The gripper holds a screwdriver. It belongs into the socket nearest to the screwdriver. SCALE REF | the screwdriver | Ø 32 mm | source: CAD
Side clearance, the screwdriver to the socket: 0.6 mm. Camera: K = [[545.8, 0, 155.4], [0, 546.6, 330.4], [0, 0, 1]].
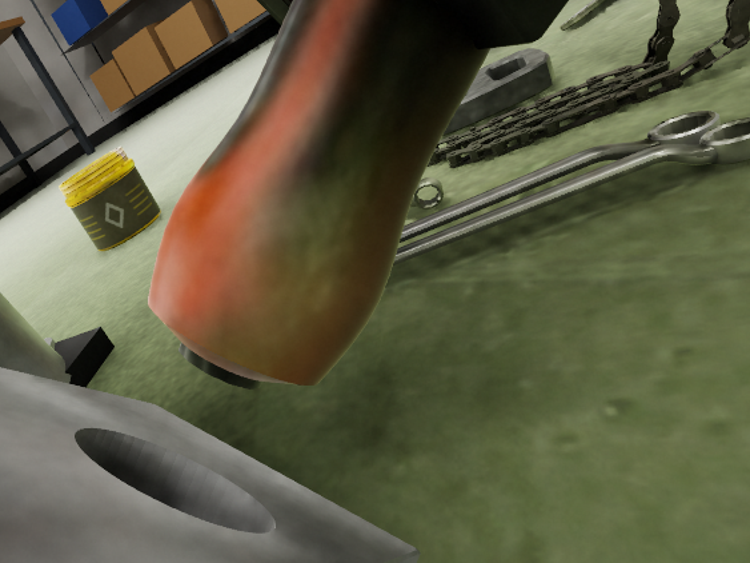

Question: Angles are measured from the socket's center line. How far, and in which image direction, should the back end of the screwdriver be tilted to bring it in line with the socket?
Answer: 2.6° to the left

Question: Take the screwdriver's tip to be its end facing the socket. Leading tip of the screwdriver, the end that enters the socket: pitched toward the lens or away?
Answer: Away

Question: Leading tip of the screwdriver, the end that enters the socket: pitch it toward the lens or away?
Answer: Toward the lens
